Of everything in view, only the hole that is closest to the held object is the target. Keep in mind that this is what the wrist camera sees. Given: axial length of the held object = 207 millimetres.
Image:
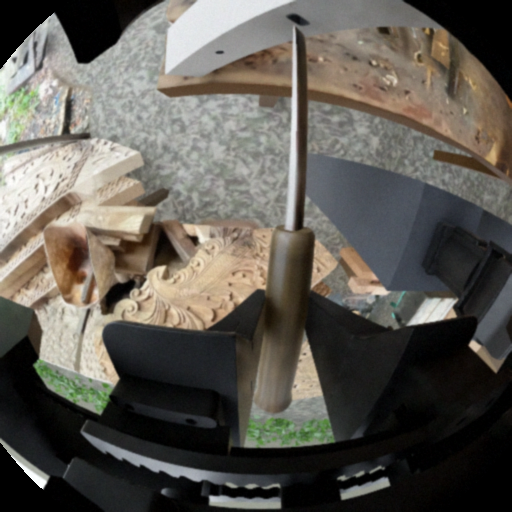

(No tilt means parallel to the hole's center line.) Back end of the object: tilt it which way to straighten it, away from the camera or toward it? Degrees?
Away from the camera, 9°
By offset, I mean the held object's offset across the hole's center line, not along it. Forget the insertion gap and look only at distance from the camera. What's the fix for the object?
Move it away from the camera.
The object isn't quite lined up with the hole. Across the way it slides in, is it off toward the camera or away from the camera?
toward
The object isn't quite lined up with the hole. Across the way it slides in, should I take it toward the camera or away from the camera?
away
